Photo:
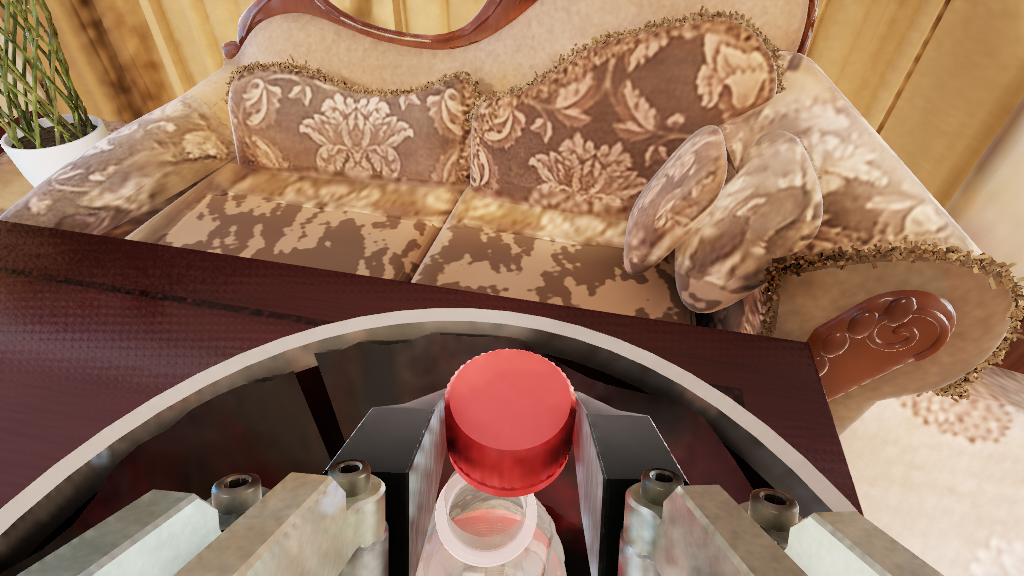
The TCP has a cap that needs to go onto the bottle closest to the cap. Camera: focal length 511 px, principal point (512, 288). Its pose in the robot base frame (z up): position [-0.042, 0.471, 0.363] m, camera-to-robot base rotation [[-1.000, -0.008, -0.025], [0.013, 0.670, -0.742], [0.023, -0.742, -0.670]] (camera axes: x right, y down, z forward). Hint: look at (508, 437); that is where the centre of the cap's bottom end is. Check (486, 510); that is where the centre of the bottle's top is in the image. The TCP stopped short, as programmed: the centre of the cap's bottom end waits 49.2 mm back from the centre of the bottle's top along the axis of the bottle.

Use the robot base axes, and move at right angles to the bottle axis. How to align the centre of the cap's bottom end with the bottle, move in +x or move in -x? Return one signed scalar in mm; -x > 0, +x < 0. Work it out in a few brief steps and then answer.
Move right ≈ -6.1 mm, along [-1.00, -0.01, 0.00]
Move away from the camera ≈ 4.3 mm, along [0.01, -1.00, 0.00]
x: -6.1 × -1.0 + 4.3 × 0.01 = 6.1 mm
Answer: -6.1

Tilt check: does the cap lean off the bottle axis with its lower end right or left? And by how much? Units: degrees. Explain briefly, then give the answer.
Lower end at (508, 437)
10 mm back along its center line: (509, 414)
If it were straight, that would be at (509, 414)
The difference has a component of 0.2 px right
At about 4.26 px/mm, that's 0.2 / 4.26 = 0.0 mm
Its upper end leans asin(0.0 / 10) = 0° that way
Answer: 0 deg

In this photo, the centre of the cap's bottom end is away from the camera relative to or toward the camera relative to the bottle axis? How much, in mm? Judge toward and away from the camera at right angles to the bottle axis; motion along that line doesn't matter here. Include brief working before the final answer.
Lower end at (508, 437), bottle at (486, 510)
Gap along the axis ≈ 49.2 mm
Pushed straight on, it lands at (505, 523)
Its miss has a component of 13.5 px toward the camera
Scale that way ≈ 3.18 px/mm
Offset = 13.5 / 3.18 = 4.2 mm
Answer: 4.2 mm toward

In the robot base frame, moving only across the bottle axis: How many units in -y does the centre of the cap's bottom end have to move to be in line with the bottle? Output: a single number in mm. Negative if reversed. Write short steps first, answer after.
Move right ≈ -6.1 mm, along [-1.00, -0.01, 0.00]
Move away from the camera ≈ 4.3 mm, along [0.01, -1.00, 0.00]
y: -6.1 × -0.01 + 4.3 × -1.0 = -4.2 mm
Answer: 4.2

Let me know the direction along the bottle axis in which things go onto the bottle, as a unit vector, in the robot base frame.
[0.00, 0.00, -1.00]

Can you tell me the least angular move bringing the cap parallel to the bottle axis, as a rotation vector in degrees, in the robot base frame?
[0, 0, 0]

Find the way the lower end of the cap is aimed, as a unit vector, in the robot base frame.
[0.00, 0.00, -1.00]

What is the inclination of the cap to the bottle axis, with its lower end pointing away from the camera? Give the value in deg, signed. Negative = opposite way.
0
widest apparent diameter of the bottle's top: 104 px
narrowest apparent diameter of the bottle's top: 100 px
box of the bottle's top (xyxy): [434, 463, 537, 564]
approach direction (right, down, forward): [-0.02, 0.74, 0.67]
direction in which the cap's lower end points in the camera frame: [-0.03, 0.74, 0.67]
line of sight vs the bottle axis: 24 deg
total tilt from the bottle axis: 0 deg
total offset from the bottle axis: 7.4 mm
